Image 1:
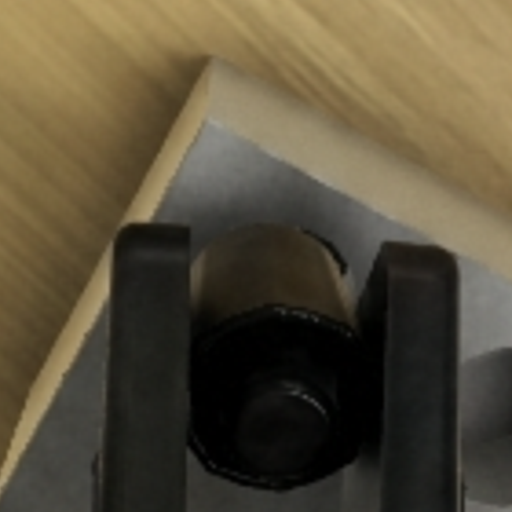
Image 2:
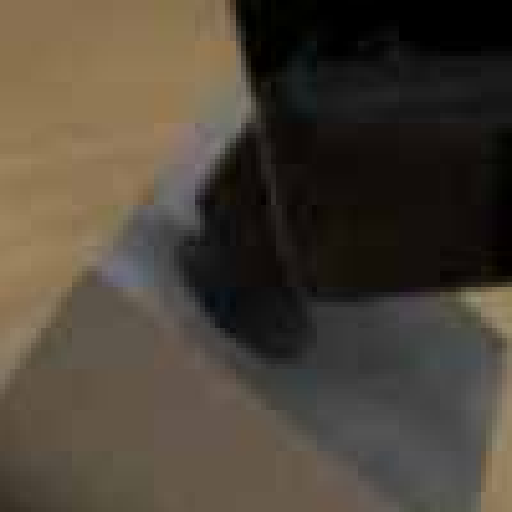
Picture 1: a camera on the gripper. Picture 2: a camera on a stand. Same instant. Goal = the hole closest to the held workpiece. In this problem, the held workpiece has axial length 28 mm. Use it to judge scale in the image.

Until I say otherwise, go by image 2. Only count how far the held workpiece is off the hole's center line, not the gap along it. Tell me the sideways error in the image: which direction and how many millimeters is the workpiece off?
Left, 3 mm

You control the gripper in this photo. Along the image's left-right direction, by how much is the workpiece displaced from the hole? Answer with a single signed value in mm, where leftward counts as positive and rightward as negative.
+3 mm

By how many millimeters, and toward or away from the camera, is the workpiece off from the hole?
3 mm toward the camera.

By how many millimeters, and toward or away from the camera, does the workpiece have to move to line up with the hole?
3 mm away from the camera.

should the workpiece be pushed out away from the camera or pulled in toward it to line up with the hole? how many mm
pushed out away from the camera, 3 mm

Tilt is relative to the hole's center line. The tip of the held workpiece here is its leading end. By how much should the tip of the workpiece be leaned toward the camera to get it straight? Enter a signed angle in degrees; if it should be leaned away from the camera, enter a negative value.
-5°

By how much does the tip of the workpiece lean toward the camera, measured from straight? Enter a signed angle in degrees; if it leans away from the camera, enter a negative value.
5°

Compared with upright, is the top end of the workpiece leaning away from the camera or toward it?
away
